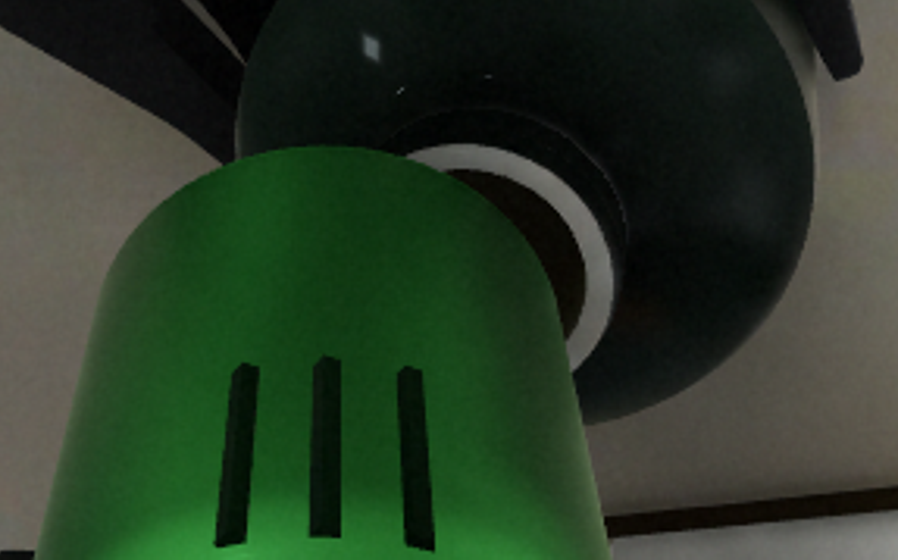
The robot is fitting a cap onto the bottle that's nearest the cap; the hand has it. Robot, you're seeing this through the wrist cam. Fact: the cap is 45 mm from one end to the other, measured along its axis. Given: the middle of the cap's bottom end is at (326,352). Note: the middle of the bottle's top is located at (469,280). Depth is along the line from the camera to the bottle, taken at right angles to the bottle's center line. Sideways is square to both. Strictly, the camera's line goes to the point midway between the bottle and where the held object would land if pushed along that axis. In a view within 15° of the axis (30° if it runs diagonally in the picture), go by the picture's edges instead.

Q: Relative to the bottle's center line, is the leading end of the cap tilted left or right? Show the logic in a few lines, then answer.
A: Leading end at (326,352)
20 mm back along its center line: (324,518)
If it were straight, that would be at (252,492)
The difference has a component of 76.0 px right
At about 14.9 px/mm, that's 76.0 / 14.9 = 5.1 mm
Its back end leans asin(5.1 / 20) = 15° that way, so its leading end points left
=> Left

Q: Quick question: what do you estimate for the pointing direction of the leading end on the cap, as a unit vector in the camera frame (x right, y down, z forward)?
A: [0.00, -0.40, 0.91]

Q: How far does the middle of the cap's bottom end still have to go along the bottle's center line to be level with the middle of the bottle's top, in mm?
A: 21.1 mm

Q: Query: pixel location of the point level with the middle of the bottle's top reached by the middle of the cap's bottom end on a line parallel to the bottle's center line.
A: (385,241)
